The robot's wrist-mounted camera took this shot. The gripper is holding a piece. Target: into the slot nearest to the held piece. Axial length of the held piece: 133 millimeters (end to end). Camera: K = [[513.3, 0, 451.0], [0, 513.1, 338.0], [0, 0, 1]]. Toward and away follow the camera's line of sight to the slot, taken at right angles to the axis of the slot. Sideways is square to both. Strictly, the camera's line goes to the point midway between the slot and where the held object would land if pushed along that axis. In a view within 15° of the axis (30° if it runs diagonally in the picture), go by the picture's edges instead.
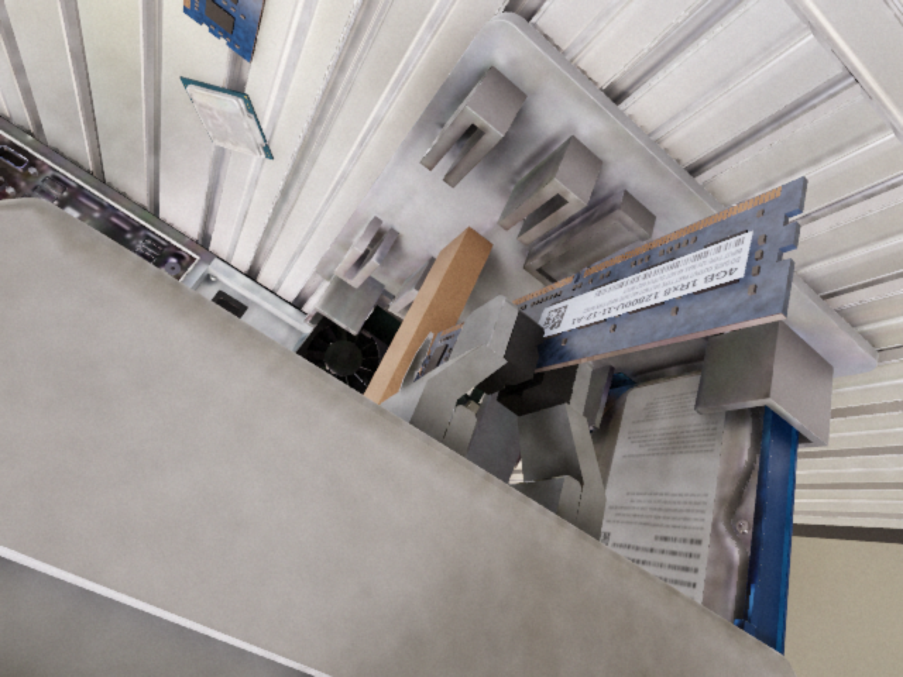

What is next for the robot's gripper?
Swing the piece's back end 4 deg toward the top of the picture, pivoting on its leading end. Move the piece 1 mm toward the top of the picture and 2 mm to the far side. Then push it straight in.
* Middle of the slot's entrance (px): (415, 367)
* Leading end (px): (423, 365)
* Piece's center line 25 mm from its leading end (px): (456, 354)
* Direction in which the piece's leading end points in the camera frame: [-0.50, 0.19, 0.85]
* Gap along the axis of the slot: 11 mm
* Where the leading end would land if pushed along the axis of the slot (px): (411, 371)
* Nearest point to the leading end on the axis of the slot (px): (426, 361)
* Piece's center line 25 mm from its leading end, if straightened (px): (455, 350)
